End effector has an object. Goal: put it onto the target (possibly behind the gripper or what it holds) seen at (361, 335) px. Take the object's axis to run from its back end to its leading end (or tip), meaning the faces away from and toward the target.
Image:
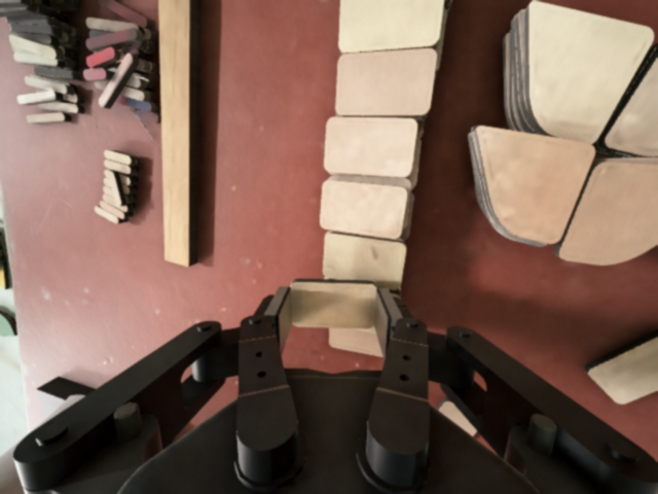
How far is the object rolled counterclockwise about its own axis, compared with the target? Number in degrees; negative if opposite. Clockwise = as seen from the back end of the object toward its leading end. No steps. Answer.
-0.9
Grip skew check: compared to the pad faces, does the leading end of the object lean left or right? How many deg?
Unclear from this view: probably between 4.0 deg left and 25.0 deg right. I'd look again from closer, or from another side.
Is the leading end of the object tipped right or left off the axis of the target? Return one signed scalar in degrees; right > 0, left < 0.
-15.8
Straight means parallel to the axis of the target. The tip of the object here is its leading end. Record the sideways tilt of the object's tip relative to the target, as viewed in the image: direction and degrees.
Left, 15.8°
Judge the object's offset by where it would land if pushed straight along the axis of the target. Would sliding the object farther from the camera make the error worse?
No
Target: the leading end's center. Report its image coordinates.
(333, 301)
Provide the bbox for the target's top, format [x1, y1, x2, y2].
[328, 312, 397, 359]
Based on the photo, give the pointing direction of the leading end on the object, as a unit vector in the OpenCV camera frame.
[0.02, -0.33, 0.95]
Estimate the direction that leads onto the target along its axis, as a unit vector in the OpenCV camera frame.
[0.28, -0.24, 0.93]
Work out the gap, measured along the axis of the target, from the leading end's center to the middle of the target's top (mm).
34 mm
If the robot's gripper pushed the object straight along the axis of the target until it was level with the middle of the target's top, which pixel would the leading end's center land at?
(346, 280)
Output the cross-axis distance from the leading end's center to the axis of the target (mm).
42 mm
